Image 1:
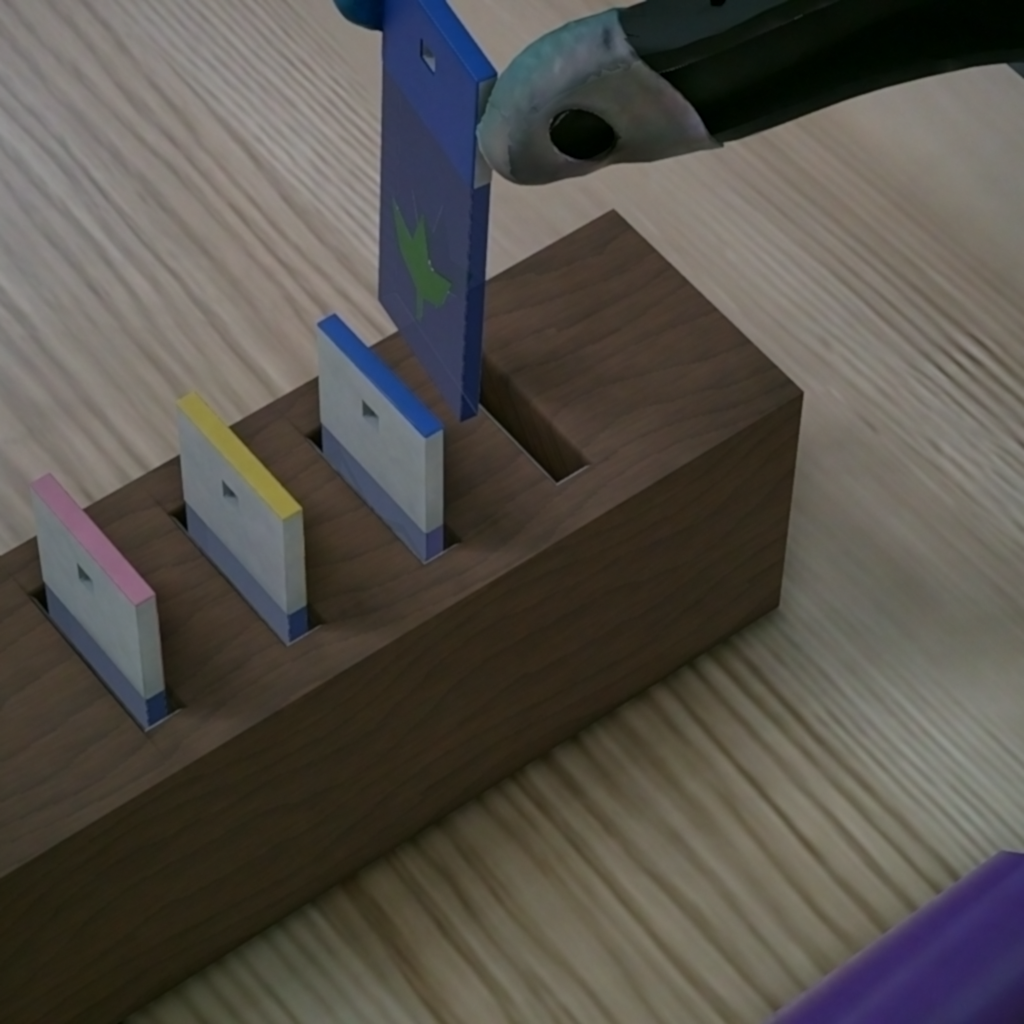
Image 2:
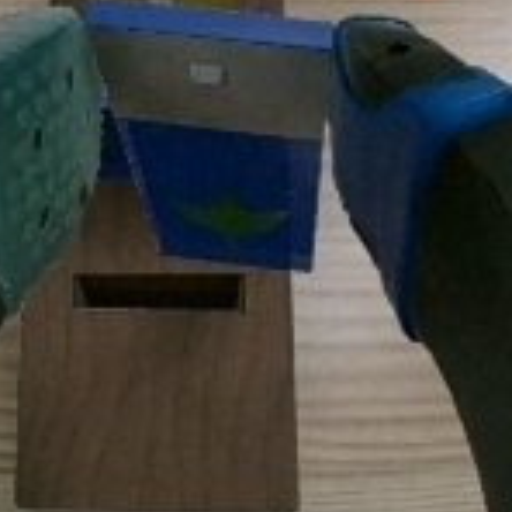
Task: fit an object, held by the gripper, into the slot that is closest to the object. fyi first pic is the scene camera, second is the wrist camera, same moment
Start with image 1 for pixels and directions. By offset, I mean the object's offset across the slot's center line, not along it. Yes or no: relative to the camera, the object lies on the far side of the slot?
Yes
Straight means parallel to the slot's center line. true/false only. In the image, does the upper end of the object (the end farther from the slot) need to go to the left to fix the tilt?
true
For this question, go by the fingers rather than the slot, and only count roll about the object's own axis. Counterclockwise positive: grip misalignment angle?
-7°
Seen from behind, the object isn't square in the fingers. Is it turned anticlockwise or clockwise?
clockwise
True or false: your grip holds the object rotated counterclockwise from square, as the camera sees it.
False
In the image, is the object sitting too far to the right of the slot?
No
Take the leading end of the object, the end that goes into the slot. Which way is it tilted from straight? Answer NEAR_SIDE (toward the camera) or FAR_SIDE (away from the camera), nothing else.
FAR_SIDE
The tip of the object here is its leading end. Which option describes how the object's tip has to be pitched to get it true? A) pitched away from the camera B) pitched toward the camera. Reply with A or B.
B
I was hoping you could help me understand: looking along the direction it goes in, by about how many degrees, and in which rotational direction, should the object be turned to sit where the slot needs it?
8° counterclockwise
